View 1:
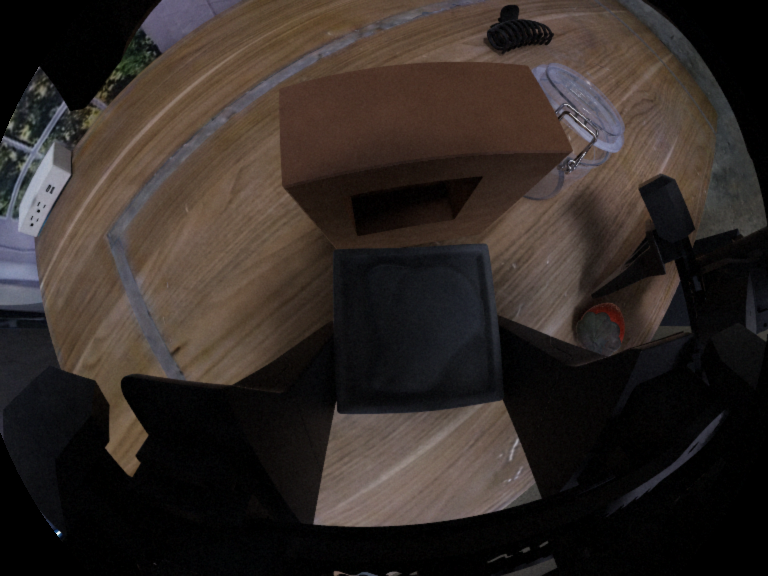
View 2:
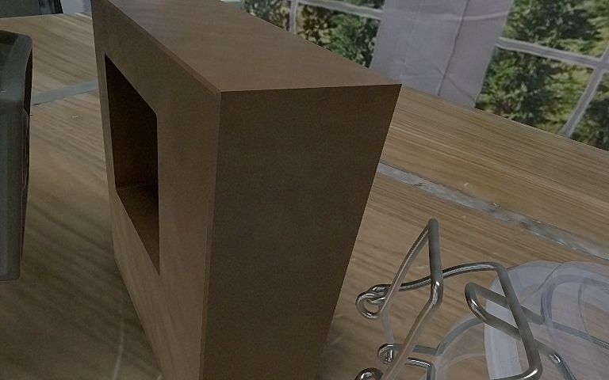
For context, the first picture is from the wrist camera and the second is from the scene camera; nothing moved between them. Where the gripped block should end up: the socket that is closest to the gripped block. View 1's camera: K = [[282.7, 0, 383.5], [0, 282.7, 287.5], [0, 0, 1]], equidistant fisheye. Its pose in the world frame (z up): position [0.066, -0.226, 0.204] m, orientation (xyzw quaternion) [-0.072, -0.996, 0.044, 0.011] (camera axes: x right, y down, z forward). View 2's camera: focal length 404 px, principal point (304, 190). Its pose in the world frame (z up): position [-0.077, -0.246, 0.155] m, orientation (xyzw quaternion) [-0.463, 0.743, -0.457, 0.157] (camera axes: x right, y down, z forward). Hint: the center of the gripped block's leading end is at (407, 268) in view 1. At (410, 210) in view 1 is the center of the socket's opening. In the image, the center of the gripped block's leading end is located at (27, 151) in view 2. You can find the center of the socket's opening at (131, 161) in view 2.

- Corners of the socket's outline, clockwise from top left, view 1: (340, 197), (483, 176), (454, 219), (357, 236)
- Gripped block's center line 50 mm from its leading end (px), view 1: (414, 386)
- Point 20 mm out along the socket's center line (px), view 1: (419, 251)
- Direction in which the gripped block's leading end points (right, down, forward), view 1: [-0.05, -0.97, 0.25]
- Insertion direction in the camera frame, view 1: [-0.18, -0.98, 0.08]
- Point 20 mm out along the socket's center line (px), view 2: (61, 170)
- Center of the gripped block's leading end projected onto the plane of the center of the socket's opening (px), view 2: (124, 141)
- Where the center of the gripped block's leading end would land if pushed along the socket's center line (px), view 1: (395, 209)

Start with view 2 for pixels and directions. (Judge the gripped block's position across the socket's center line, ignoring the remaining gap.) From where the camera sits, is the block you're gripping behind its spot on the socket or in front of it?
Behind

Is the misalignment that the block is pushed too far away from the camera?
Yes

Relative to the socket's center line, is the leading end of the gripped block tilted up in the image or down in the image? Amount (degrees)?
Down, 12 degrees

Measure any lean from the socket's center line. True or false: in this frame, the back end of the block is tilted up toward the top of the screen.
True

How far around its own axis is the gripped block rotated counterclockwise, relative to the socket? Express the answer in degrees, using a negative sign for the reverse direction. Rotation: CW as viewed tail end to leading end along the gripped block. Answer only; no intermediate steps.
-1

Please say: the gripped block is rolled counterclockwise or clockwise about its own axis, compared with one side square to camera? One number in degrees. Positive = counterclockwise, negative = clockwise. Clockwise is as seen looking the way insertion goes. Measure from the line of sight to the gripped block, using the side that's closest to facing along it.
-28

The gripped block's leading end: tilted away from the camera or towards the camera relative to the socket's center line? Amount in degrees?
Towards, 2 degrees

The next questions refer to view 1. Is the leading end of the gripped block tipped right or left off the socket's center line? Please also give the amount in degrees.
Right, 6 degrees

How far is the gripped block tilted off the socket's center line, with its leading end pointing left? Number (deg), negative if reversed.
-6
